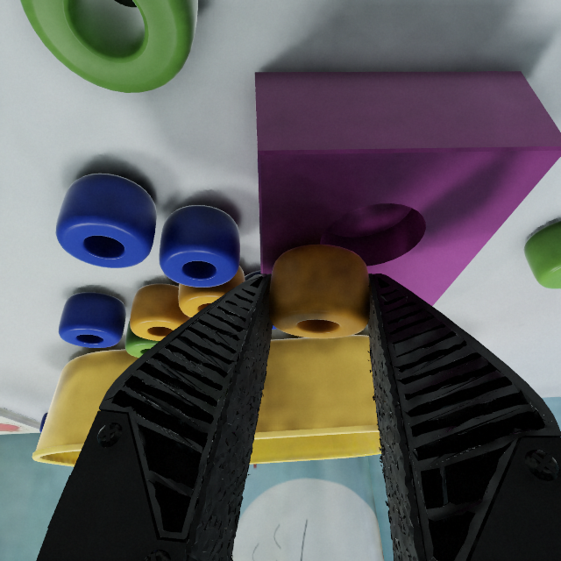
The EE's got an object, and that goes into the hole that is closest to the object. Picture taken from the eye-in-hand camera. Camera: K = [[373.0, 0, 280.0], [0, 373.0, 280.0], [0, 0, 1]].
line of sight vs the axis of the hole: 56 degrees
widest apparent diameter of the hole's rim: 108 px
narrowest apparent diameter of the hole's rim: 59 px
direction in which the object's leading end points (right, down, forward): [0.07, -0.91, 0.41]
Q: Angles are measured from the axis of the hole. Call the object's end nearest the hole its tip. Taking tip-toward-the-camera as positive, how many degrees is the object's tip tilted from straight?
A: 4 degrees
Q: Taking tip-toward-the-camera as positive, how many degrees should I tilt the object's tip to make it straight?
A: -4 degrees
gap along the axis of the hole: 2.4 mm
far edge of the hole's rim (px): (373, 265)
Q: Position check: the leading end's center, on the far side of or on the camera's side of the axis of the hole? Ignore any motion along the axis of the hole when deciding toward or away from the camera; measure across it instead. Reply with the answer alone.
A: far side
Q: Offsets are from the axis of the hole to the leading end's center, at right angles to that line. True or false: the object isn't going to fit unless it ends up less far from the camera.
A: True
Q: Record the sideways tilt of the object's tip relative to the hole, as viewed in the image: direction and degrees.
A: Right, 8°
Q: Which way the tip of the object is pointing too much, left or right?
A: It points too much to the right.
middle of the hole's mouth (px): (371, 238)
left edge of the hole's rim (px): (320, 248)
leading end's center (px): (319, 264)
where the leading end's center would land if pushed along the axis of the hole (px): (318, 257)
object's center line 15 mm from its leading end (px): (318, 312)
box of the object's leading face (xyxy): [275, 241, 365, 283]
